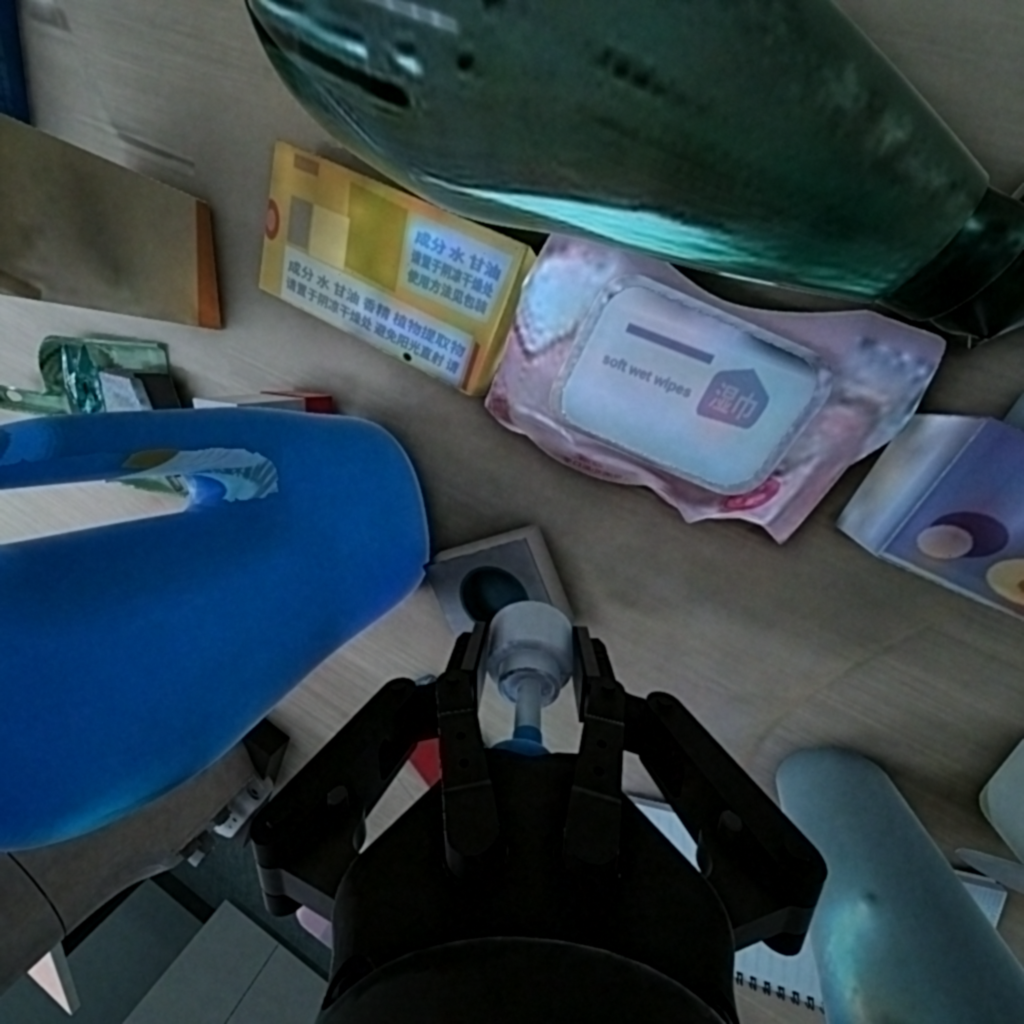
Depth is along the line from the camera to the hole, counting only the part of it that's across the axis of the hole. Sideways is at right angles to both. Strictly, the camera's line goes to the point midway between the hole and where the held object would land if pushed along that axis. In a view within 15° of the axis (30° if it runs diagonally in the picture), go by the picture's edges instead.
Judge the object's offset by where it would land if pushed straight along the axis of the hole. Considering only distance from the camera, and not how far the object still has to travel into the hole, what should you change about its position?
Move it farther from the camera

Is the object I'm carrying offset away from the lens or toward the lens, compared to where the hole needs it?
It's offset toward the lens.

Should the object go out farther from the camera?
Yes

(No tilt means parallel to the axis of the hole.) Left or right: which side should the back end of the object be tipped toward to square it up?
Left

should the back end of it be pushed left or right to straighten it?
left

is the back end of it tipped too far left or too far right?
right

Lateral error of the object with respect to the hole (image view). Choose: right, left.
Right

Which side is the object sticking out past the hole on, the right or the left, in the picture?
right
